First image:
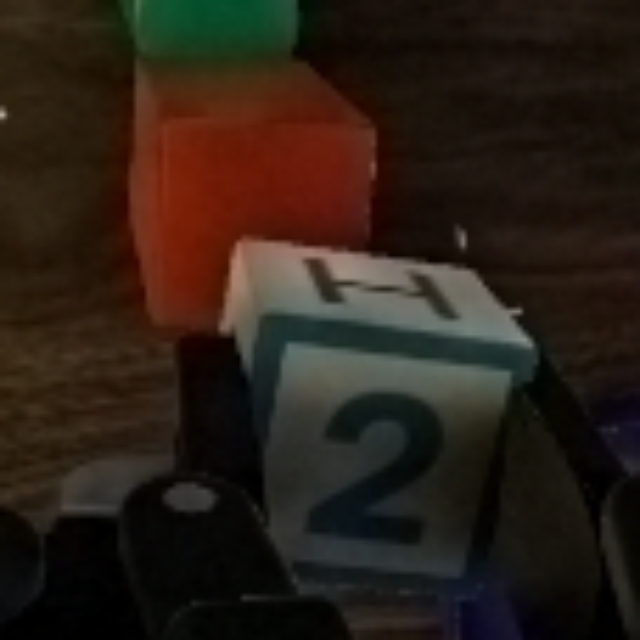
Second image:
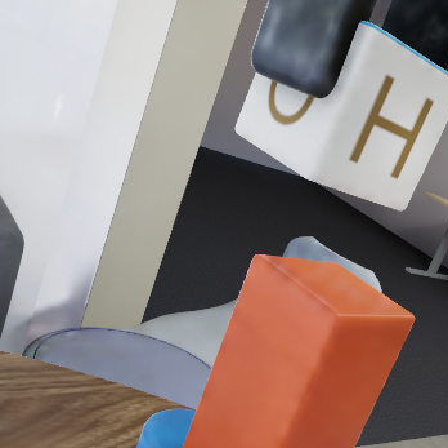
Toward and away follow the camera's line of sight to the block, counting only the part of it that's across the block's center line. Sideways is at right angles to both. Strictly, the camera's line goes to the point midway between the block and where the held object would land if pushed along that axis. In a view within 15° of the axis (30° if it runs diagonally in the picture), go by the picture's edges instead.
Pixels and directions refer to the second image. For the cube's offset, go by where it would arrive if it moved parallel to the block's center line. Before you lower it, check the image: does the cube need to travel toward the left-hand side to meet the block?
No
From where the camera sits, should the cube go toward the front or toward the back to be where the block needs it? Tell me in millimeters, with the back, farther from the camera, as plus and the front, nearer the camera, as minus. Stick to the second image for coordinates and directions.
-3 mm
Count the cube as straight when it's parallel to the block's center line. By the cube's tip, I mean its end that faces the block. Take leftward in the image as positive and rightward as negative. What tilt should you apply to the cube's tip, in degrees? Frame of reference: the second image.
-2°
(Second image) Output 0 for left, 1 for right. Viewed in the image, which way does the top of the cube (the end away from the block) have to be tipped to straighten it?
0
